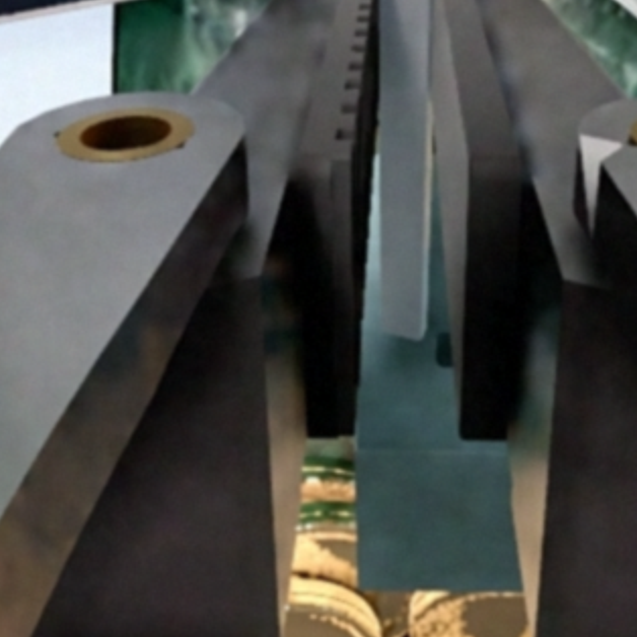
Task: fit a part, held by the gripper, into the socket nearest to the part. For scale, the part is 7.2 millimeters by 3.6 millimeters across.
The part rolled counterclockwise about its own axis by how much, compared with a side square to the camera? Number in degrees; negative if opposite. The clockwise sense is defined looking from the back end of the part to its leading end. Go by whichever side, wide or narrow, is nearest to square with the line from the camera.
-17

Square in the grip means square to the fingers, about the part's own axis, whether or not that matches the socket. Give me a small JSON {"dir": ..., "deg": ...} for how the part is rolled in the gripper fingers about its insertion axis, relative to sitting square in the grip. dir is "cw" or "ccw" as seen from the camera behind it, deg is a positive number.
{"dir": "cw", "deg": 17}

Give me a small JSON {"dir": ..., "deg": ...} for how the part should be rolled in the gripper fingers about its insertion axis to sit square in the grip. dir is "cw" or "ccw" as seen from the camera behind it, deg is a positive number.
{"dir": "ccw", "deg": 17}

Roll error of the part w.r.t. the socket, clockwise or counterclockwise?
clockwise

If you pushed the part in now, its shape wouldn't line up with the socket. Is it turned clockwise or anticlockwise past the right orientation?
It's turned clockwise past it.

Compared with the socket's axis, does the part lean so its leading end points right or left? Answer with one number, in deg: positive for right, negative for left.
0

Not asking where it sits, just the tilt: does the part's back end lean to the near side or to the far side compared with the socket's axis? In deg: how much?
near side, 1°

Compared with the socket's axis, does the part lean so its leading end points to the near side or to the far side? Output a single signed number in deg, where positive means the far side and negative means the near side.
1
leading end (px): [403, 330]
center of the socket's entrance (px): [468, 350]
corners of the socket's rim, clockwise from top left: [434, 332], [499, 333], [503, 368], [435, 367]
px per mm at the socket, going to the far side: 4.8
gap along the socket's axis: 3.3 mm
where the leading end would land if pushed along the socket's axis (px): [403, 344]
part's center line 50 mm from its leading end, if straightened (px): [408, 67]
